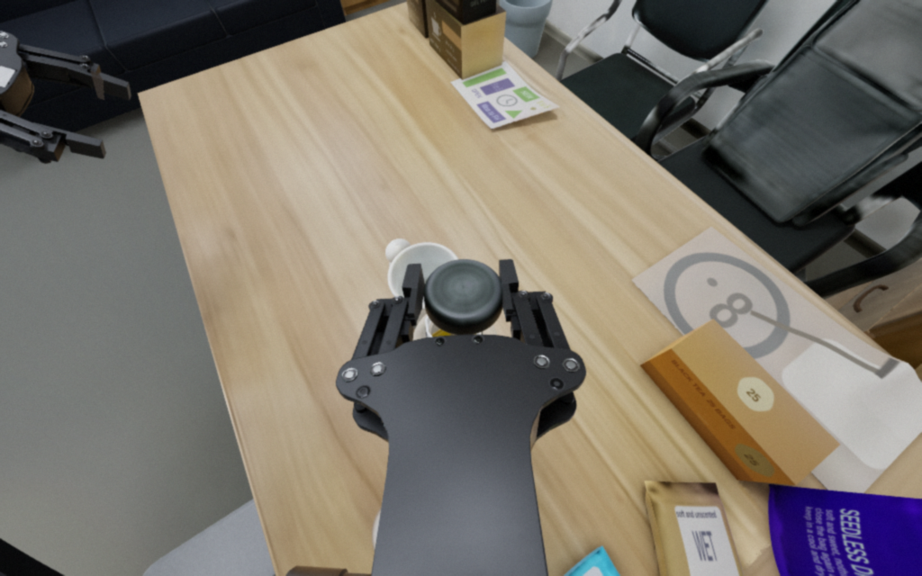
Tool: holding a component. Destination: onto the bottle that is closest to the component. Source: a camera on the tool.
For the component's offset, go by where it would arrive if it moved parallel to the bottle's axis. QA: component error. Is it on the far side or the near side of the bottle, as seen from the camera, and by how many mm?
Near side, 10.1 mm
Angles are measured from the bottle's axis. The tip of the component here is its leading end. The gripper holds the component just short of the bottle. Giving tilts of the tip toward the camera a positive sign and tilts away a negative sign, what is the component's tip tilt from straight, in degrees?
+10°
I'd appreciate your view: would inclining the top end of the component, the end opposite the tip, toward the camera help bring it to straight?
Yes
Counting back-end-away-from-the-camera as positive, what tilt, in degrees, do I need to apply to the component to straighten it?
-10 degrees
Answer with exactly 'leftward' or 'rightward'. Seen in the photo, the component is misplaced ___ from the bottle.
rightward
